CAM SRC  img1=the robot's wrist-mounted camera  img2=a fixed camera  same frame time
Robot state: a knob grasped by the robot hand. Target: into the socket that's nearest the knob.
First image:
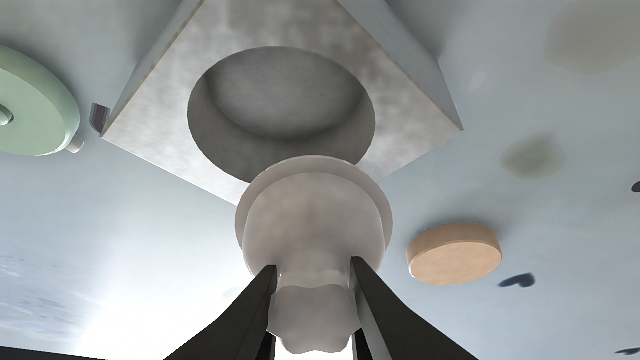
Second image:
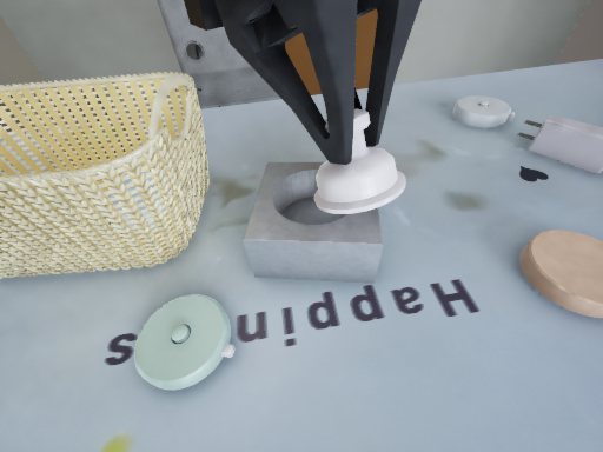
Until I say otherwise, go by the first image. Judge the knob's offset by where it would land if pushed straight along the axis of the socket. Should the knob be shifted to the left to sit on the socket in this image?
Yes
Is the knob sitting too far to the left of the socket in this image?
No
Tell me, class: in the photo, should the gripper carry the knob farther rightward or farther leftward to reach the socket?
It should carry it farther leftward.
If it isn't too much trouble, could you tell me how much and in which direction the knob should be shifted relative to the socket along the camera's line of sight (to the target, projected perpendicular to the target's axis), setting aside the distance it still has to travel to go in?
29.0 mm toward the camera
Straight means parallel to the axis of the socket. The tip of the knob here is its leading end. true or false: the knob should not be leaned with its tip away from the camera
true
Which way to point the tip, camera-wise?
Toward the camera.
